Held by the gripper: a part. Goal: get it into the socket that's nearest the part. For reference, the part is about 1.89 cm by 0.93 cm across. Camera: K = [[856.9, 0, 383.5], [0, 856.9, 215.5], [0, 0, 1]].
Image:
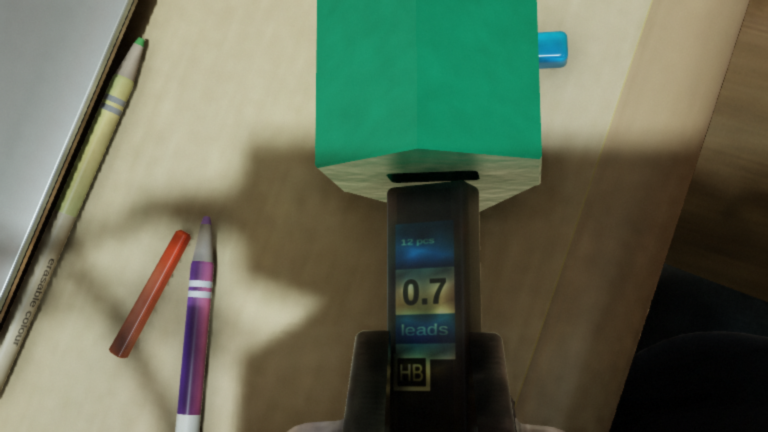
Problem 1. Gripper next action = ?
Roll the part 17 degrees clockwise, as seen from its back end. Then push it straight in.
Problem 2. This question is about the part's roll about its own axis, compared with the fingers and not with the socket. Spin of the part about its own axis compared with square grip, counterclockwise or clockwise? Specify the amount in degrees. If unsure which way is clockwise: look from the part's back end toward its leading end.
counterclockwise, 24 degrees
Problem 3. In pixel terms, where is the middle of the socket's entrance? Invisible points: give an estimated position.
(433, 176)
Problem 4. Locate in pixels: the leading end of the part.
(432, 186)
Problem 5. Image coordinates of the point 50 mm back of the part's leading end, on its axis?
(435, 422)
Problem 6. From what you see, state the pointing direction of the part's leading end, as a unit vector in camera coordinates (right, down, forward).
[0.00, -0.98, 0.18]
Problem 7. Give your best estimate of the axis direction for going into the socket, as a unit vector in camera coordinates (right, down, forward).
[0.00, -0.99, 0.16]
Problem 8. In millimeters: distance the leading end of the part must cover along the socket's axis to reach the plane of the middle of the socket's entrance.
2.2 mm
